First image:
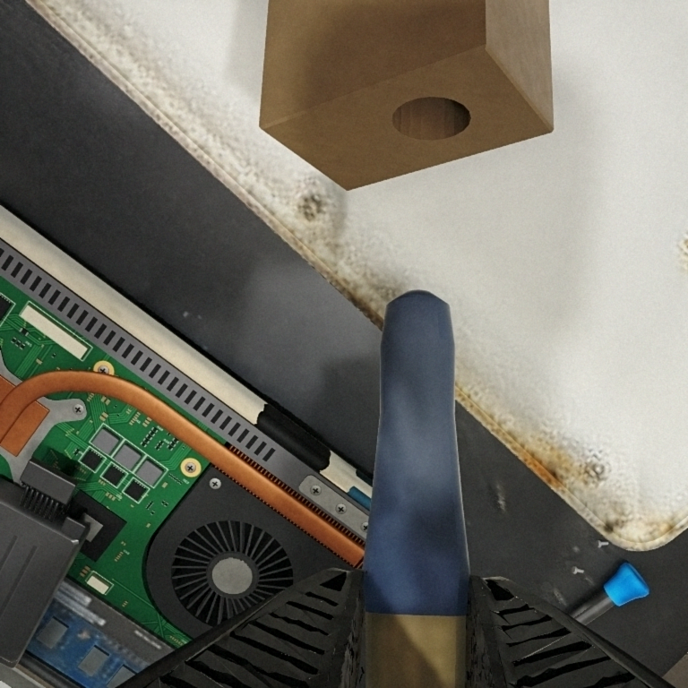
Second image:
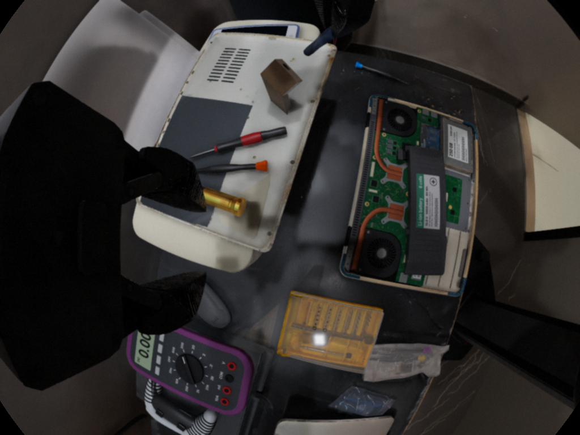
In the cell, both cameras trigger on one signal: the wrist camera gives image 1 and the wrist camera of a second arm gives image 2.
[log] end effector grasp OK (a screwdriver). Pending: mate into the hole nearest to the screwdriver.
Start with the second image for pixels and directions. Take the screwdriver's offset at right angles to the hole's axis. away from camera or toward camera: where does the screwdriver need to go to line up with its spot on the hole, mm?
toward camera, 1.9 mm

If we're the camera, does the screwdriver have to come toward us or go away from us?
toward us

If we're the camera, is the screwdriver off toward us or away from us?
away from us

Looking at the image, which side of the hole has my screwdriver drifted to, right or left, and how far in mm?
Right, 3.8 mm

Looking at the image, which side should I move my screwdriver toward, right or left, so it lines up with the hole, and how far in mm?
Left, 3.8 mm

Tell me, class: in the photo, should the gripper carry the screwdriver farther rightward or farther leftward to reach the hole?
It should carry it farther leftward.
